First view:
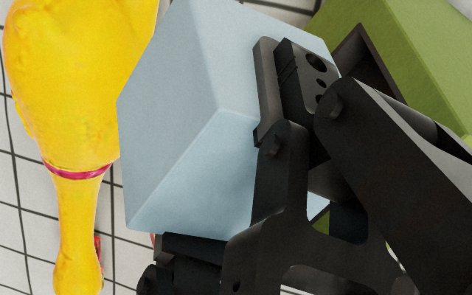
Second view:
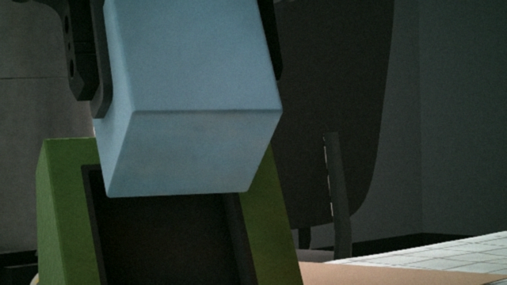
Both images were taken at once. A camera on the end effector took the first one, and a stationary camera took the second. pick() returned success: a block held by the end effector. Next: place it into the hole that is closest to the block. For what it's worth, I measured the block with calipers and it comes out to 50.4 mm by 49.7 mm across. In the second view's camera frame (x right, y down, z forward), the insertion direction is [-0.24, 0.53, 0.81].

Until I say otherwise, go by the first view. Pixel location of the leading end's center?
[300, 145]

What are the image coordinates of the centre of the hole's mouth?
[335, 122]

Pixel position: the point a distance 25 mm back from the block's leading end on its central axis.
[234, 126]

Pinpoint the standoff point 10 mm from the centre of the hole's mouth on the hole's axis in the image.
[315, 115]

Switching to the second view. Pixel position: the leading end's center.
[164, 133]

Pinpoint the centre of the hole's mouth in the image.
[169, 230]

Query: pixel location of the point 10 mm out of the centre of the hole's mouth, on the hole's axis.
[175, 216]

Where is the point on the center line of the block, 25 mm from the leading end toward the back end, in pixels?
[179, 92]

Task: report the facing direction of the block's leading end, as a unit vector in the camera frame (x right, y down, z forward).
[-0.24, 0.54, 0.80]

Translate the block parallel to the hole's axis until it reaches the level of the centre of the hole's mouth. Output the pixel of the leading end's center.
[150, 175]

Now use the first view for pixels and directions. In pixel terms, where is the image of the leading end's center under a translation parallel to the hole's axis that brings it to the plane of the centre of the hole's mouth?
[362, 164]

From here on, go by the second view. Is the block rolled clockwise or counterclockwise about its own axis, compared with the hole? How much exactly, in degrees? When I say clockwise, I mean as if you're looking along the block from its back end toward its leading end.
0°

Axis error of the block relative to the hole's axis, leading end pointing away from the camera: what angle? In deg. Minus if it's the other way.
-1

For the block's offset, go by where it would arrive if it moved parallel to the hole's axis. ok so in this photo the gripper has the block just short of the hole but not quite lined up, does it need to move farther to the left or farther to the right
farther to the right

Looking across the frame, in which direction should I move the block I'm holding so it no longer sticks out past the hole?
To the right.

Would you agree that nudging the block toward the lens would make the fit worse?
No

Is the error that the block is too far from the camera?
Yes

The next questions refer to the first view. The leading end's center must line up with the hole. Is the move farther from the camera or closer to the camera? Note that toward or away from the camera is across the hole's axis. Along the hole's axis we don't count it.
farther

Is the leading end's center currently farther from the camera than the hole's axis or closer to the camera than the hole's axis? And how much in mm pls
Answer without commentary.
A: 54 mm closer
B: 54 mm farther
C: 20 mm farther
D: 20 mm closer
D
